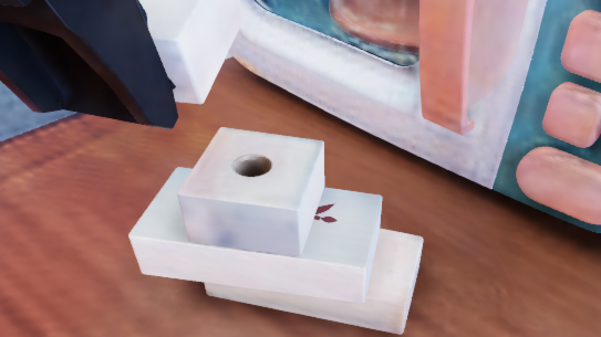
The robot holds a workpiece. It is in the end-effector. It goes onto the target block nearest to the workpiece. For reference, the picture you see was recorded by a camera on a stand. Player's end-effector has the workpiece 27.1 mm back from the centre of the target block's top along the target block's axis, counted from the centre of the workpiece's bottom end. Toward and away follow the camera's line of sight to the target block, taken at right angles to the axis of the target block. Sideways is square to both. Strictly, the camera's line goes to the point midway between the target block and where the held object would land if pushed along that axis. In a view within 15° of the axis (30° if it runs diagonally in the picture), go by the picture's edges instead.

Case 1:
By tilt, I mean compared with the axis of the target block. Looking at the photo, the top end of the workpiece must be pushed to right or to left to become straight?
right

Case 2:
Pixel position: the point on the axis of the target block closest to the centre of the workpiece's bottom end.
(244, 64)

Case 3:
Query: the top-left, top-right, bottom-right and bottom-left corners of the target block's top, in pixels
(219, 125), (324, 140), (298, 210), (174, 194)

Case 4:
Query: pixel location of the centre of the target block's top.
(256, 164)

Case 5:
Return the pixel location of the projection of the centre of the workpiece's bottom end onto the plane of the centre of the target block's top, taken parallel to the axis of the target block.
(183, 154)

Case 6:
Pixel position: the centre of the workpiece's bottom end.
(160, 52)

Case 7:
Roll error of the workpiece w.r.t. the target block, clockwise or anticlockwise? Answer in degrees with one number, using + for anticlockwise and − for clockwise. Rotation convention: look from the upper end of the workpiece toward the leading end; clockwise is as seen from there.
-1

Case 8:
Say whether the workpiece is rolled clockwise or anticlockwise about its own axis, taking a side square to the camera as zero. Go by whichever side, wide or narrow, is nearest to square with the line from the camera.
clockwise

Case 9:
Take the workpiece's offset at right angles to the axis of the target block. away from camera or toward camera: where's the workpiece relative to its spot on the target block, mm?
away from camera, 8 mm

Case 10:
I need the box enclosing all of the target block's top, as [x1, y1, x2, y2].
[174, 125, 324, 210]

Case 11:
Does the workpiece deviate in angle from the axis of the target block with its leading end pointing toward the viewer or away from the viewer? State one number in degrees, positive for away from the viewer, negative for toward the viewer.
10

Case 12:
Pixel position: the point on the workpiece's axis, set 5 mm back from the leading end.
(151, 32)
